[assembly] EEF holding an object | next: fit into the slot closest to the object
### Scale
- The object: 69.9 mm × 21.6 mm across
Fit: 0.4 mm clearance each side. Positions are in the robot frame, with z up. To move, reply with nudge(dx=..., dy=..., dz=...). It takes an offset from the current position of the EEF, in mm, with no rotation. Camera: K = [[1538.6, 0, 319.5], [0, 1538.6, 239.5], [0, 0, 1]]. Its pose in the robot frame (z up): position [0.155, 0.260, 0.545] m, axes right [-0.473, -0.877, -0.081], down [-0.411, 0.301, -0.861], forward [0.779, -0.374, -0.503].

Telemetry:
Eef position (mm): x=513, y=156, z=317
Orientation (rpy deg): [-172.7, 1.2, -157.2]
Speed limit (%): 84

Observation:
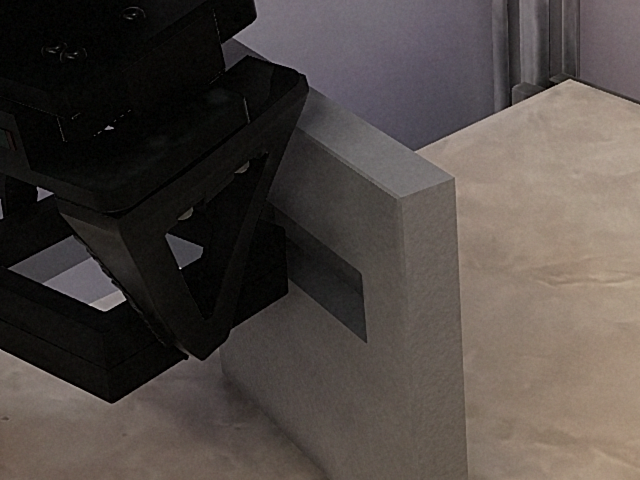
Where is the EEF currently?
x=513, y=156, z=317
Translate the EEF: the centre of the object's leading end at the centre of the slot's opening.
nudge(dx=-32, dy=-16, dz=0)
